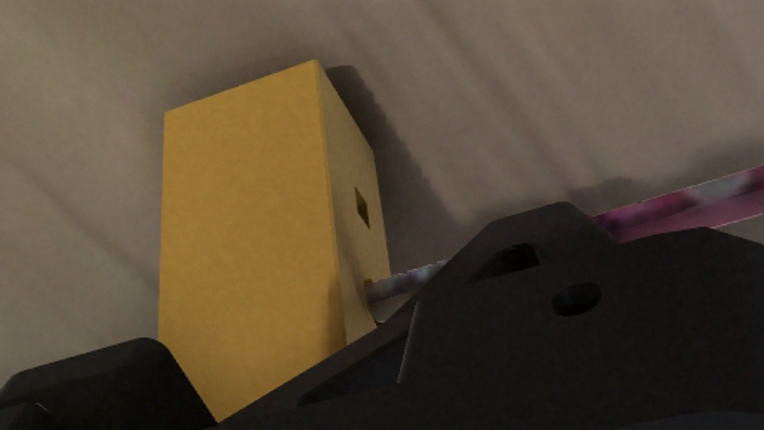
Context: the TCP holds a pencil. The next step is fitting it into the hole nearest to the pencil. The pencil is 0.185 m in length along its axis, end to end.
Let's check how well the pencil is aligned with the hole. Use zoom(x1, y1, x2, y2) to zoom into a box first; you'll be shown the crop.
zoom(290, 230, 440, 380)
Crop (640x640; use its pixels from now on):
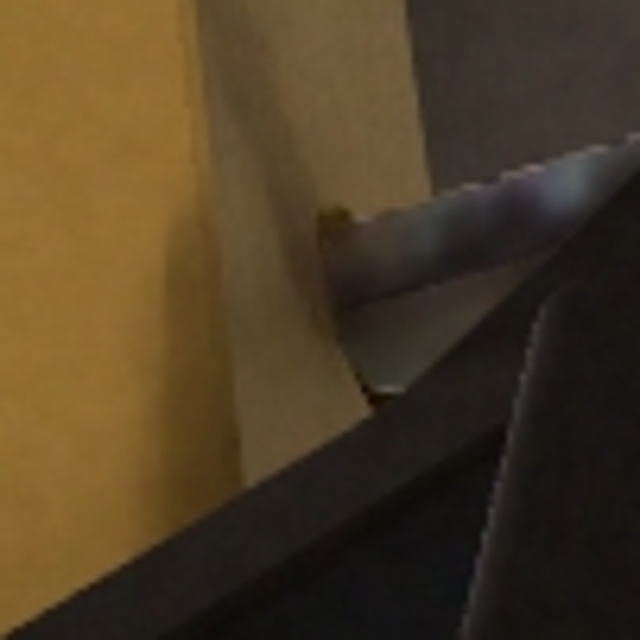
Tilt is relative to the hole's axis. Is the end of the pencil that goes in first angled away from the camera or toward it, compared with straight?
away
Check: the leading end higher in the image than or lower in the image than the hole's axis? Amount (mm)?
0.0 mm
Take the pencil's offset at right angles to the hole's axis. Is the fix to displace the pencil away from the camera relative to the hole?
Yes
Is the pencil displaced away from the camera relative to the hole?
No
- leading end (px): (355, 311)
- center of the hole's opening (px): (360, 309)
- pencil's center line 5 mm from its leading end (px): (468, 278)
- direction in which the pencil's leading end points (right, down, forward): [-0.90, 0.29, 0.32]
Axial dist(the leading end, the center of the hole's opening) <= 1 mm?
yes
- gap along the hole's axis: 1.0 mm
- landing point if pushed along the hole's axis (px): (332, 317)
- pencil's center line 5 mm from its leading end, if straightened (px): (471, 277)
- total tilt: 6 deg
